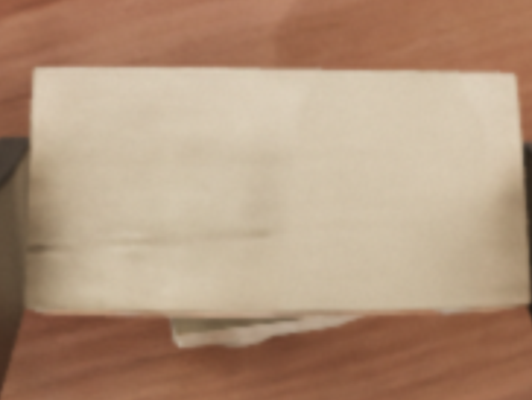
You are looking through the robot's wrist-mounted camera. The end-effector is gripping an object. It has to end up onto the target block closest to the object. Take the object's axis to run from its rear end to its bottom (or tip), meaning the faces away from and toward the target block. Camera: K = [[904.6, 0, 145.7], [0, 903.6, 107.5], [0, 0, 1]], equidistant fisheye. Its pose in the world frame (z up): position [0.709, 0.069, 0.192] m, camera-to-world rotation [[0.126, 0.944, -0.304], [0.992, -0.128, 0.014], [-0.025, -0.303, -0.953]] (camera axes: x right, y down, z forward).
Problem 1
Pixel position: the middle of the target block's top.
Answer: [271, 214]
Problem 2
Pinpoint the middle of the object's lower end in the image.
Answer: [272, 206]
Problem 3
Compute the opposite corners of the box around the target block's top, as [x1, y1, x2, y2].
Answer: [145, 94, 399, 341]
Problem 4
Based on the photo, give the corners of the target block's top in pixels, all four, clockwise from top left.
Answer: [145, 122], [359, 94], [399, 306], [174, 341]
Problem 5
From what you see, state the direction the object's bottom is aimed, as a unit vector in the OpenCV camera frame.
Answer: [0.03, 0.26, 0.96]
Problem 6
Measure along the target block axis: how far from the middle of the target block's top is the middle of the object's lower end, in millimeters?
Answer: Can't tell exactly when looking along the axis: roughly 0 to 4 mm. A look from the side would help.
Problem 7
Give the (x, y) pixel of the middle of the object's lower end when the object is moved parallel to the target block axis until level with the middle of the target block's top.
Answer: [271, 209]
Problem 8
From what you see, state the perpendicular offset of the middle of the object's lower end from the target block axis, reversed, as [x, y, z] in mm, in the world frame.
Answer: [0.7, -0.1, 0.0]
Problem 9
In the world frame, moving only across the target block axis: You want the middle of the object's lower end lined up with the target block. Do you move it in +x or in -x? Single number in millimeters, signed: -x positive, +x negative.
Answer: -0.7
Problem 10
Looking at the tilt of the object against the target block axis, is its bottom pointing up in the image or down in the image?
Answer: Up
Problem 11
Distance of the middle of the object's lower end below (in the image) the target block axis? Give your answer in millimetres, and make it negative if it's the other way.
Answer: -0.7
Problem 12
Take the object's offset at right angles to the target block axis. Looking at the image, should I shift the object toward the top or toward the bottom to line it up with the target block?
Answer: Shift it toward the bottom of the image.
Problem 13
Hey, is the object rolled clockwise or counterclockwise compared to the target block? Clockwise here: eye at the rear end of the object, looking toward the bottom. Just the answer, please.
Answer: Clockwise
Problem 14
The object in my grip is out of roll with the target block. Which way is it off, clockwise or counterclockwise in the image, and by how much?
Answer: Clockwise, by 8°.
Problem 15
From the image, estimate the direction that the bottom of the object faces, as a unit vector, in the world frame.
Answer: [-0.04, 0.01, -1.00]
